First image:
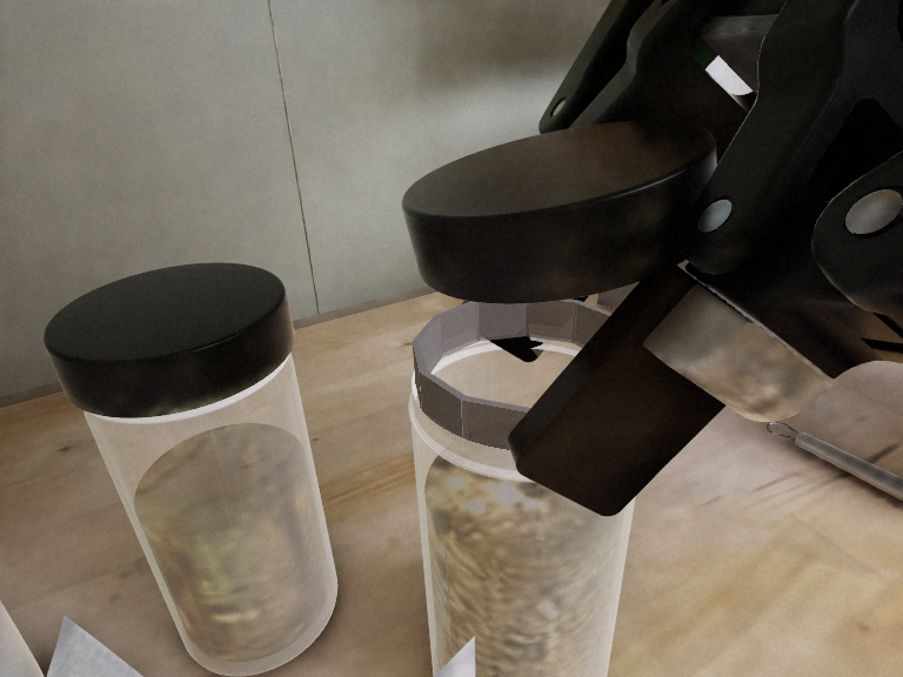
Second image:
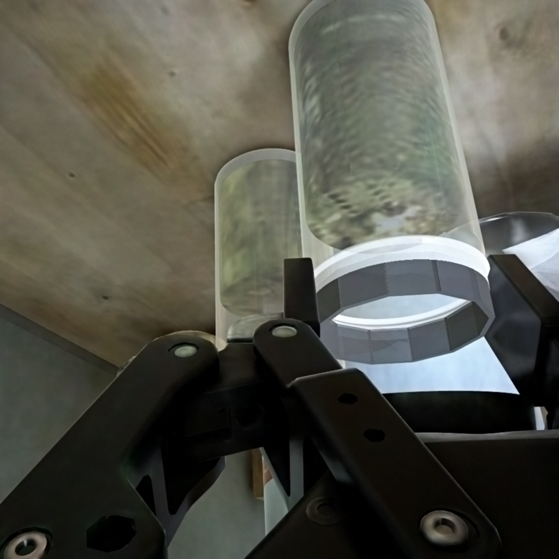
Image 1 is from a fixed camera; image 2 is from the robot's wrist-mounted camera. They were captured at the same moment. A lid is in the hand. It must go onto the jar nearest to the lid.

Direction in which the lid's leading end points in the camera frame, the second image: [-0.02, -0.96, 0.30]
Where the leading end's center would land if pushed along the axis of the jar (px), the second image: (401, 324)
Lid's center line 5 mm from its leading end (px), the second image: (416, 428)
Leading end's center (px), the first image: (559, 237)
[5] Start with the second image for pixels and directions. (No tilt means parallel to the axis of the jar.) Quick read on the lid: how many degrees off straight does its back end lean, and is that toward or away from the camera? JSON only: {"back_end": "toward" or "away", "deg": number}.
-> {"back_end": "away", "deg": 11}
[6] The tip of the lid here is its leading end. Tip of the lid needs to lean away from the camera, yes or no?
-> Yes
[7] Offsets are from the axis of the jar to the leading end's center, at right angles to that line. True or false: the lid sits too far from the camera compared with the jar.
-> False
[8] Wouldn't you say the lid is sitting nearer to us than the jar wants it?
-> Yes
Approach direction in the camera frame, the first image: [0.03, 0.87, 0.49]
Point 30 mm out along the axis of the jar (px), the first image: (534, 183)
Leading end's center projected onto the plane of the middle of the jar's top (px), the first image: (552, 337)
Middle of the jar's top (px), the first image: (528, 341)
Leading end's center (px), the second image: (414, 405)
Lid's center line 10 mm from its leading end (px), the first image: (550, 181)
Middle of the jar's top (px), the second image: (401, 332)
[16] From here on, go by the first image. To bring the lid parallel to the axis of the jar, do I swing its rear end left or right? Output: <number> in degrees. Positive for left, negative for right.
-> -11
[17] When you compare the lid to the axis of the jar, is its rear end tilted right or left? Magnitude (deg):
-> 11 deg left
